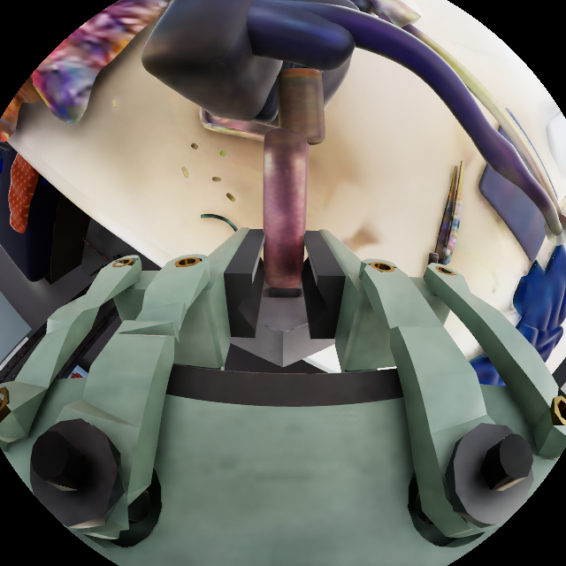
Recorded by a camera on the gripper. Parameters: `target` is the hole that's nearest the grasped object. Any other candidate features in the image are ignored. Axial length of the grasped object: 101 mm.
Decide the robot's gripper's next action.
Shift the grasped object 5 mm to the far side. Then guide it straight in.
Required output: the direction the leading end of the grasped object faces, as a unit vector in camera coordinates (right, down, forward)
[-0.01, 0.89, 0.46]
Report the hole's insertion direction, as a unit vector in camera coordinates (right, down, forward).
[0.00, 0.89, 0.46]
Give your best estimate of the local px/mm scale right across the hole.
1.9
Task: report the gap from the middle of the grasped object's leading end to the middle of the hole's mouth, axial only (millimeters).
6 mm
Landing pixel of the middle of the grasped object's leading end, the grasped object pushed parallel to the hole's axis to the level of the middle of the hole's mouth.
[284, 297]
